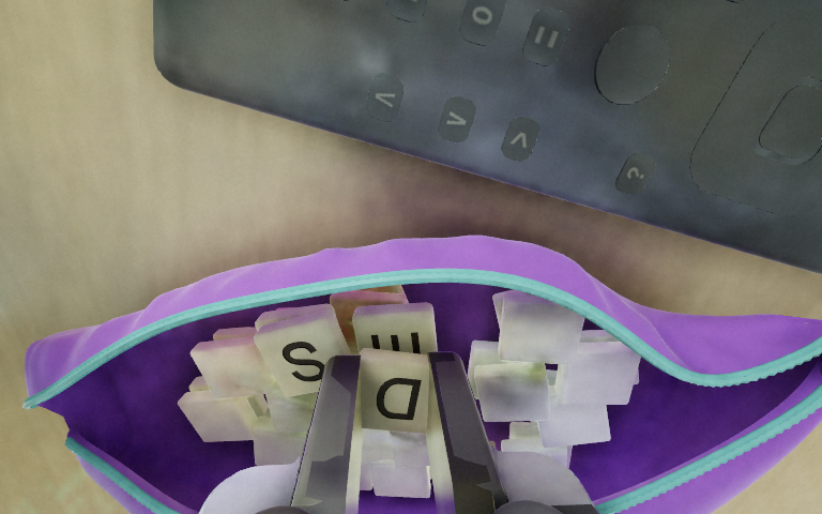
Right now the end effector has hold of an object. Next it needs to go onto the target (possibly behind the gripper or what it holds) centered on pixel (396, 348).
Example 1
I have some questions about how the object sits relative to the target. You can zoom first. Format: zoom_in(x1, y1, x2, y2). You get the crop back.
zoom_in(300, 290, 500, 490)
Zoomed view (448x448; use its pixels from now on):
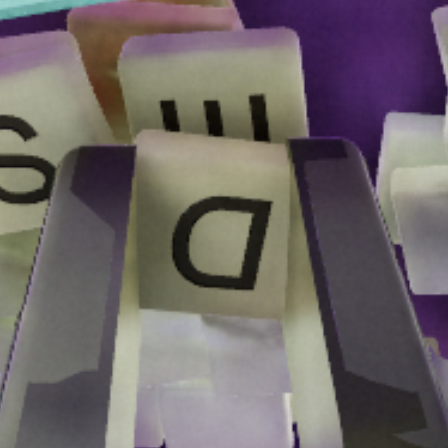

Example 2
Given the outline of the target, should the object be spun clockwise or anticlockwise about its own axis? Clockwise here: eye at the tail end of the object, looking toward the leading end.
Anticlockwise

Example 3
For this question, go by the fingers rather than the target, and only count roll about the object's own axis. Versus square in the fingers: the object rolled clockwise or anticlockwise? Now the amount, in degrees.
8° clockwise

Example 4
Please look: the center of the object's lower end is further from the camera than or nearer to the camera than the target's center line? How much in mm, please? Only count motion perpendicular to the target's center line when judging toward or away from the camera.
7.4 mm further

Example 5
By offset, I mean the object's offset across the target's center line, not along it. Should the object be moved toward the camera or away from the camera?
toward the camera

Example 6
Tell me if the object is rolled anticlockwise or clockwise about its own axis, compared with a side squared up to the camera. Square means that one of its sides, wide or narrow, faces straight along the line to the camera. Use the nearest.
Clockwise

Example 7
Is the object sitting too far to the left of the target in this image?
No

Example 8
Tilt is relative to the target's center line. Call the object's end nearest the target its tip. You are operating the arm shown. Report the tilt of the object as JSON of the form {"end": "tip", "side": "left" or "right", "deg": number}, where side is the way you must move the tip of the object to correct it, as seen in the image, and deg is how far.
{"end": "tip", "side": "right", "deg": 7}

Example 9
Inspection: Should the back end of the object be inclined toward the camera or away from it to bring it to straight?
The back end should be inclined 6° away from the camera.

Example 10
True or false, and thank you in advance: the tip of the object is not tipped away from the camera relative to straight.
False

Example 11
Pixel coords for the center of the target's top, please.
(215, 129)

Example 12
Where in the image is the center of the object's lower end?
(214, 212)

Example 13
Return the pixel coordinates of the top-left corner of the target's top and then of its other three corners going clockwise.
(111, 58), (297, 47), (313, 196), (142, 203)

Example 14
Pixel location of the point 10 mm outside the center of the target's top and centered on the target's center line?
(204, 196)

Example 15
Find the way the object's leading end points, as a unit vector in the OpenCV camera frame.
[-0.06, -0.32, 0.95]

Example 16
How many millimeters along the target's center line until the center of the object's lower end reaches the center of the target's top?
4.1 mm

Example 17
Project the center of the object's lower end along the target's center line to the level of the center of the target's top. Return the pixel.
(218, 185)
